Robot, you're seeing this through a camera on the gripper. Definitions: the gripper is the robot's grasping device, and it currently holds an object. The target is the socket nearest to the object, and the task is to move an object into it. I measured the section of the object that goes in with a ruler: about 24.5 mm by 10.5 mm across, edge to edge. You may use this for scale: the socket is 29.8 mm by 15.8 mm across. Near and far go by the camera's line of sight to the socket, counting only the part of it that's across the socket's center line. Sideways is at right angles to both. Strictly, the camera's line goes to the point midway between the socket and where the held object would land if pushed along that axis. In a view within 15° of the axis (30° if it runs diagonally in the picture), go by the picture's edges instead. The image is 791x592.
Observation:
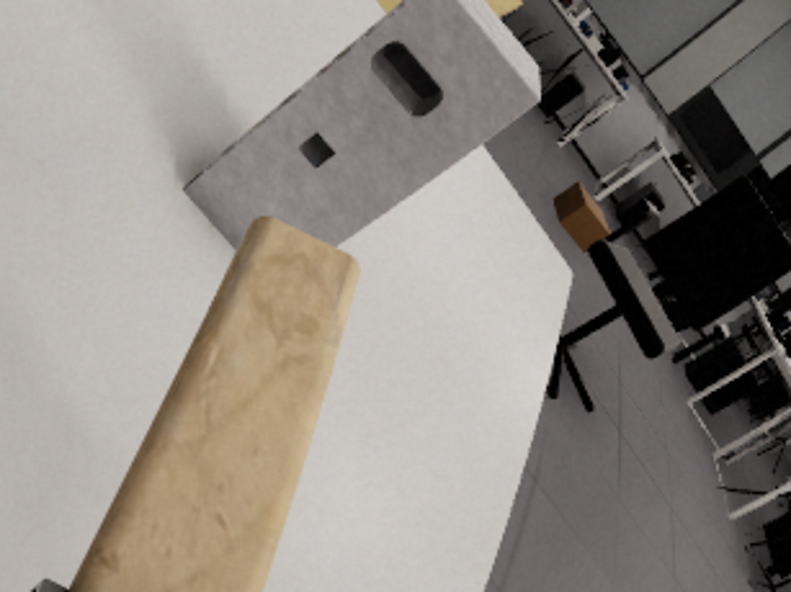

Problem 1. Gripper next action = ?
Swing the object's rear end 7.2° left and 10.0° closer to the camera, pivoting on its leading end. Roll it 20.7° clockwise, as seen from its rear end. Then push it straight in.
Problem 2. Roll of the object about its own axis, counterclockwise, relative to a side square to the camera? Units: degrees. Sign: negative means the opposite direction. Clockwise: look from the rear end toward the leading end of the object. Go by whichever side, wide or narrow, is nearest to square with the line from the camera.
-8.0
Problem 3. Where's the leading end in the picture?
(304, 250)
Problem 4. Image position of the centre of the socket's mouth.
(406, 79)
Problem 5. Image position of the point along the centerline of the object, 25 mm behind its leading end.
(269, 339)
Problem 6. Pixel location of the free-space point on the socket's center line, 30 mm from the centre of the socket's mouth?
(392, 104)
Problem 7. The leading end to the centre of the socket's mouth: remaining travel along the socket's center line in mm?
Hard to tell at this size: probably 110 to 138 mm. A closer look would help.
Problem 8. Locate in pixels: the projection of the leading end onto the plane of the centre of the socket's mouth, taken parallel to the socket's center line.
(405, 78)
